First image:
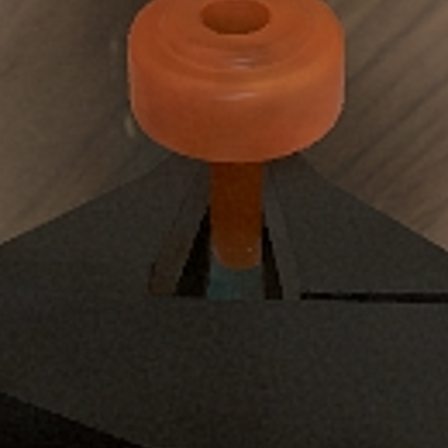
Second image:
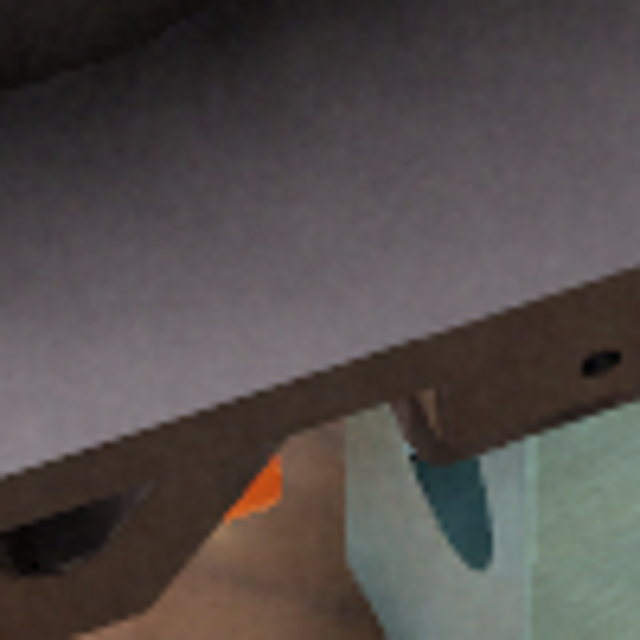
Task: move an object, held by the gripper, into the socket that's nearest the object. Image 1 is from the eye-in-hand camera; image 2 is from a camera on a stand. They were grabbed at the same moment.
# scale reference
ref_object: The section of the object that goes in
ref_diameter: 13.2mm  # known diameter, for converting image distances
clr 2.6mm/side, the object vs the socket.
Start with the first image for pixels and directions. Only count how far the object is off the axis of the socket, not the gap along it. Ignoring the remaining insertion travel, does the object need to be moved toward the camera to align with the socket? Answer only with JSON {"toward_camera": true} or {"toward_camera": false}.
{"toward_camera": true}
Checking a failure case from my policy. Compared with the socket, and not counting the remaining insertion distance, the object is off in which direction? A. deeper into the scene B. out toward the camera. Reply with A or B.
A
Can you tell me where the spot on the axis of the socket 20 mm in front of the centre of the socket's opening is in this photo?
(188, 230)
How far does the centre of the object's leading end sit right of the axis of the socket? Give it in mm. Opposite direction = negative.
8.7
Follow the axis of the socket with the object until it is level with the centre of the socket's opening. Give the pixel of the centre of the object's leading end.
(241, 288)
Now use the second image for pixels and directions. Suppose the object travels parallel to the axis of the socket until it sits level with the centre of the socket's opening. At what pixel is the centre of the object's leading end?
(385, 391)
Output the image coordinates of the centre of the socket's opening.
(437, 440)
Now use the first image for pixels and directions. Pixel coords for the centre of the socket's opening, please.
(195, 313)
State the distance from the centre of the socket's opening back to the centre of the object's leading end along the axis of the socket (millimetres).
9.2 mm
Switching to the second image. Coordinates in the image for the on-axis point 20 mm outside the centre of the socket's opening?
(153, 537)
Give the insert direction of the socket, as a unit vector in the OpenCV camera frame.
[0.90, -0.31, 0.31]
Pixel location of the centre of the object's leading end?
(257, 434)
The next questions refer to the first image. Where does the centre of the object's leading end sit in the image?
(239, 251)
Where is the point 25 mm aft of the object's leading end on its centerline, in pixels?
(237, 143)
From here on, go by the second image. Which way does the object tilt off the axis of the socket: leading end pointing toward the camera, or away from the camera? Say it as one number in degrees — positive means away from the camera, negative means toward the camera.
0.8
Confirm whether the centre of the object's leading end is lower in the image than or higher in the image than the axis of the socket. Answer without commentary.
Higher
